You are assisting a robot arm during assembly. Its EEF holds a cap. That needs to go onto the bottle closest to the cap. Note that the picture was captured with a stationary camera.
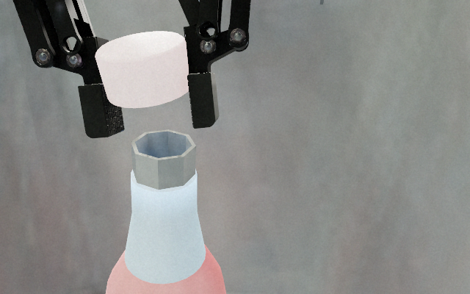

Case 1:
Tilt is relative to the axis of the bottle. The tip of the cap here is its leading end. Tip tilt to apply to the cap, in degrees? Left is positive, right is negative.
+10°
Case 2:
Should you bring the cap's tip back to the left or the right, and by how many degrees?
The left, 10°
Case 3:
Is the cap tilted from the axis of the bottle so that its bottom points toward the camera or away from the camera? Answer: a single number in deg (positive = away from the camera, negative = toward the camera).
2
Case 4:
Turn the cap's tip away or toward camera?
toward
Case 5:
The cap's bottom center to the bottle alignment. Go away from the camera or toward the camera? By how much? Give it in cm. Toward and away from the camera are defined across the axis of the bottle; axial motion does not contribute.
0.01 cm away
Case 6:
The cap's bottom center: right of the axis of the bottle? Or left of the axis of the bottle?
left
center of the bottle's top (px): (163,143)
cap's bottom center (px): (150,88)
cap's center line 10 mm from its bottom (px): (144,61)
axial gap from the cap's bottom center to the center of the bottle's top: 2.22 cm
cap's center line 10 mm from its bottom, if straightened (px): (149,60)
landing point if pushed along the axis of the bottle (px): (152,144)
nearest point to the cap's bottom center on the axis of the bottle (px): (162,88)
